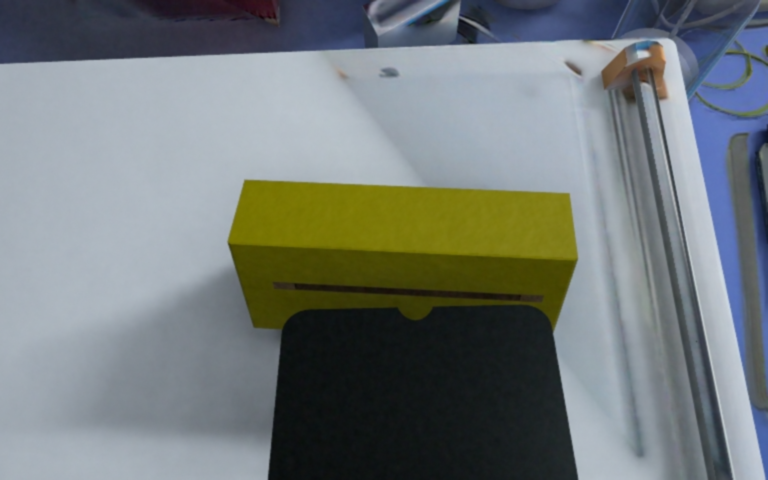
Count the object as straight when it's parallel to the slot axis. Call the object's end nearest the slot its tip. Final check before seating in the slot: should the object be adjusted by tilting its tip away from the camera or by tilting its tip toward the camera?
It should be adjusted by tilting its tip 2° away from the camera.

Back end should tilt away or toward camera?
toward

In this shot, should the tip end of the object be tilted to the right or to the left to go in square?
It should be tilted to the right.

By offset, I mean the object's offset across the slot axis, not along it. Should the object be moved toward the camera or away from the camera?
away from the camera

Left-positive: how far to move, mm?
2.9 mm
